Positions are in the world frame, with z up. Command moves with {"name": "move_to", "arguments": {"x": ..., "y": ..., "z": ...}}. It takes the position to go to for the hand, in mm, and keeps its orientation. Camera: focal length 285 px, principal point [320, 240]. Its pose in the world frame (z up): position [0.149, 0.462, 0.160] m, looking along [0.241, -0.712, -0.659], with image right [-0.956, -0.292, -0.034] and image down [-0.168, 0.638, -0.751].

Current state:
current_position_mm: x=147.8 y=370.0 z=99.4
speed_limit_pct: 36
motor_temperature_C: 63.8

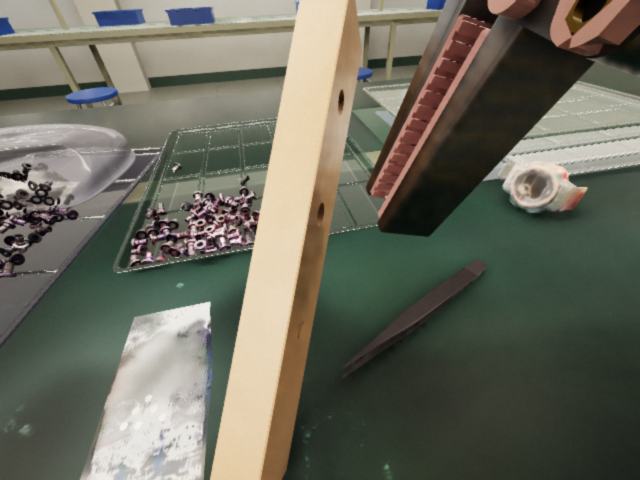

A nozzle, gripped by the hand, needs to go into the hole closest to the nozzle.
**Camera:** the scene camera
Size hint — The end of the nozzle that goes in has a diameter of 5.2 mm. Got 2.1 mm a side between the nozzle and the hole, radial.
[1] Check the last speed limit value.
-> 36%
